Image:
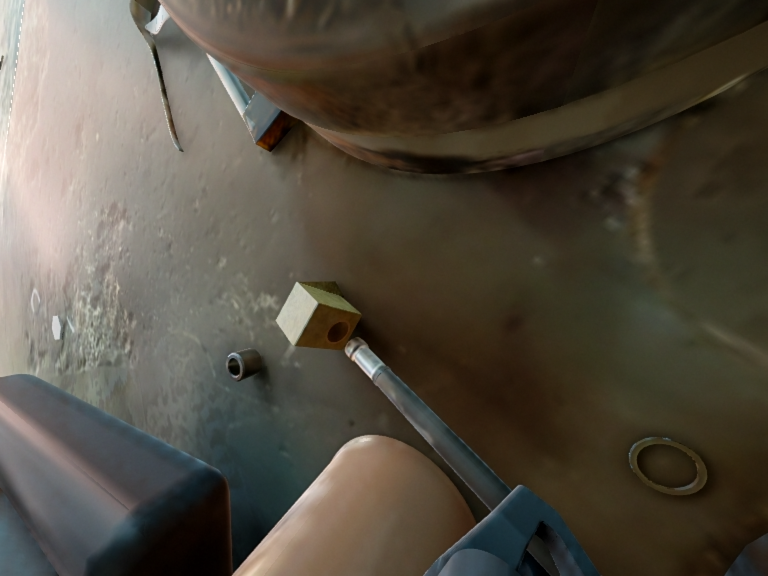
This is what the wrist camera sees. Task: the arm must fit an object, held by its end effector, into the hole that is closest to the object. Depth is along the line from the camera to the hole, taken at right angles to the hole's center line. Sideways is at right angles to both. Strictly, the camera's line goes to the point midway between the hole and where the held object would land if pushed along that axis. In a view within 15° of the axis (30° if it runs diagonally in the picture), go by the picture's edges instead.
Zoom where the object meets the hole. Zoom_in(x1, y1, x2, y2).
zoom_in(310, 280, 420, 390)
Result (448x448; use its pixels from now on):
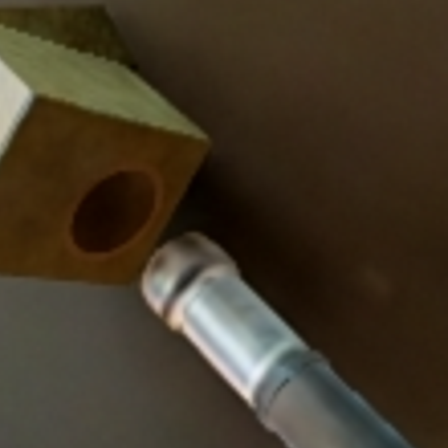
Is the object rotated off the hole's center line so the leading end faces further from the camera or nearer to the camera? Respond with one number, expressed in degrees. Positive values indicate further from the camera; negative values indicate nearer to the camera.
-0.6
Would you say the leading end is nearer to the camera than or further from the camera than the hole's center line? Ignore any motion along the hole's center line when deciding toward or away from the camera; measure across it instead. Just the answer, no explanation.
Further
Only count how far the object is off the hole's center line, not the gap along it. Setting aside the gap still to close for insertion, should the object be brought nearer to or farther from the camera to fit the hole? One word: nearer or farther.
nearer
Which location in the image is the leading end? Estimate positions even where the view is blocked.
x=172, y=263
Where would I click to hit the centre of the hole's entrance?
x=115, y=212
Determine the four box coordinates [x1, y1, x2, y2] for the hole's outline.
[70, 169, 156, 254]
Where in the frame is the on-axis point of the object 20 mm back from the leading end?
x=248, y=343
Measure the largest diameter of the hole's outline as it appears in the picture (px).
102
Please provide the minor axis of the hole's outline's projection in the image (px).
64
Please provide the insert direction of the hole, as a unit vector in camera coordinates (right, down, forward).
[-0.64, -0.43, 0.63]
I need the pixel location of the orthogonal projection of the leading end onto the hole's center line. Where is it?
x=148, y=247
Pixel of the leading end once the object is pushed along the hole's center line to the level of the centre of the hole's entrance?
x=139, y=229
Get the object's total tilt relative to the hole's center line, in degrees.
0.6
